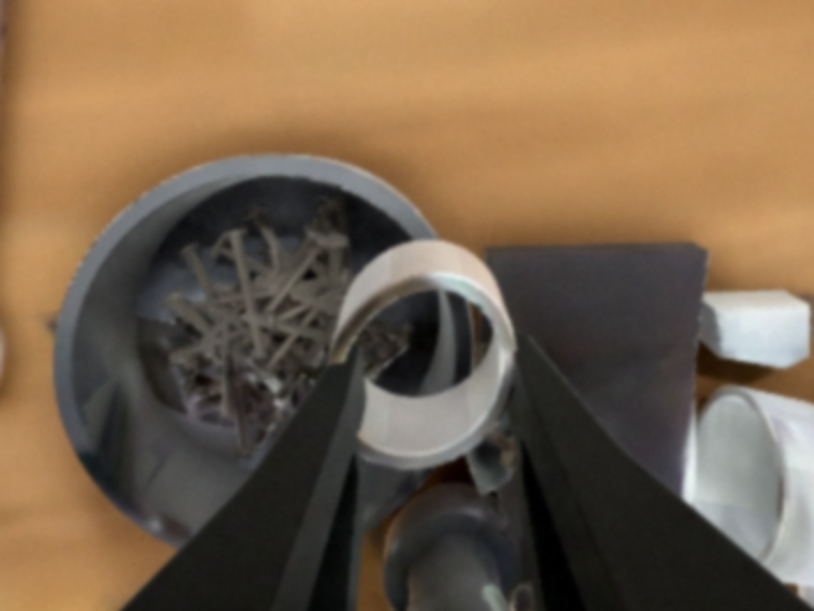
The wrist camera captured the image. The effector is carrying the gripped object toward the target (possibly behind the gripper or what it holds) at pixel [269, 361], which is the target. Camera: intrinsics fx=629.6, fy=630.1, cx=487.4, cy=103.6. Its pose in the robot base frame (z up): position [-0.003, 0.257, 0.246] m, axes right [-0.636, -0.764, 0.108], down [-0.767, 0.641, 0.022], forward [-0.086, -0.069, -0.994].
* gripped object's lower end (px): (421, 321)
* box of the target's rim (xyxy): [73, 176, 454, 546]
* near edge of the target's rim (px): (323, 182)
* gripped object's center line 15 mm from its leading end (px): (421, 360)
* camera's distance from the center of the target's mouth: 13.3 cm
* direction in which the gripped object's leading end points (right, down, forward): [-0.10, -0.04, 0.99]
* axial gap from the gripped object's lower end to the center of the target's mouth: 10.5 mm
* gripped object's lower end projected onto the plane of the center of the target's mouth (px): (421, 301)

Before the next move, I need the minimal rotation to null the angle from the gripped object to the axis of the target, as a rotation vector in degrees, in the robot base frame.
[1, 1, 0]

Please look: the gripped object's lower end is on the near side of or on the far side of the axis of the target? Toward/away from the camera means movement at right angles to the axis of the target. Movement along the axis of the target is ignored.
near side

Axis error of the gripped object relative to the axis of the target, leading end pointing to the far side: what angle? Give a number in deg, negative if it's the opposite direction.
-1.2

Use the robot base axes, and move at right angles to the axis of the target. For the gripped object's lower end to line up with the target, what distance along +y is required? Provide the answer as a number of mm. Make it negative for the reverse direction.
+28.3

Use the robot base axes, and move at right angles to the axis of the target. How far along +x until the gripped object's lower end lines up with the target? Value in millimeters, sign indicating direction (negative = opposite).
+10.3

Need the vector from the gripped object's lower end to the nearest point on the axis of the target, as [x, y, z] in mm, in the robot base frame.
[10.3, 28.3, 0.0]
